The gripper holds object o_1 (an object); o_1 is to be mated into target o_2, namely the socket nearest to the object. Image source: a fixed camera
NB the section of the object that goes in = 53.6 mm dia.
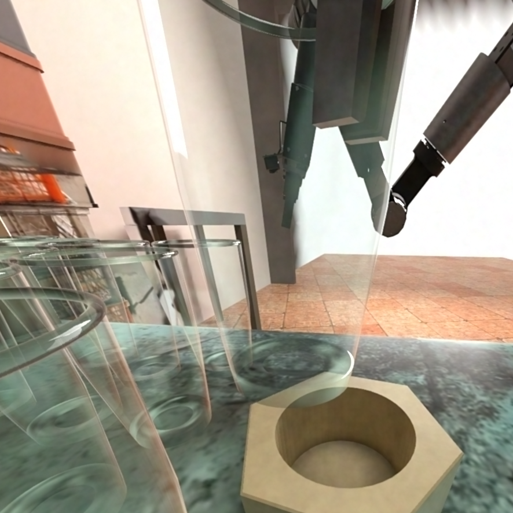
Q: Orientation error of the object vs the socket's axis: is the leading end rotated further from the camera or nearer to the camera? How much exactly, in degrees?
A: nearer, 2.1°

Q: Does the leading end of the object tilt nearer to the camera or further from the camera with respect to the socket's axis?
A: nearer

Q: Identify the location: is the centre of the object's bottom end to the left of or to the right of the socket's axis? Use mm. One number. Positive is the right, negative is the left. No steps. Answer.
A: -20

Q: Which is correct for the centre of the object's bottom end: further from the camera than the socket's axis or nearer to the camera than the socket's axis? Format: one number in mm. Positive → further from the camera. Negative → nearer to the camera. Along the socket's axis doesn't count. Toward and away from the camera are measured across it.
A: 7

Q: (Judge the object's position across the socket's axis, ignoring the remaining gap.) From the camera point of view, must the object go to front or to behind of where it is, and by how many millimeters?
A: To front, 7 mm
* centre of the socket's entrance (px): (344, 425)
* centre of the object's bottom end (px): (294, 375)
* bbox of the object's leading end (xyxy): [235, 352, 350, 409]
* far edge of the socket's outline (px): (339, 386)
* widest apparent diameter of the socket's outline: 141 px
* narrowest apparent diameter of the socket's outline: 101 px
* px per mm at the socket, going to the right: 2.3
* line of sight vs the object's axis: 60.7°
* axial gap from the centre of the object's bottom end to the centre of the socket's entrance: 22 mm
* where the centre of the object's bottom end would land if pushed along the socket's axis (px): (298, 416)
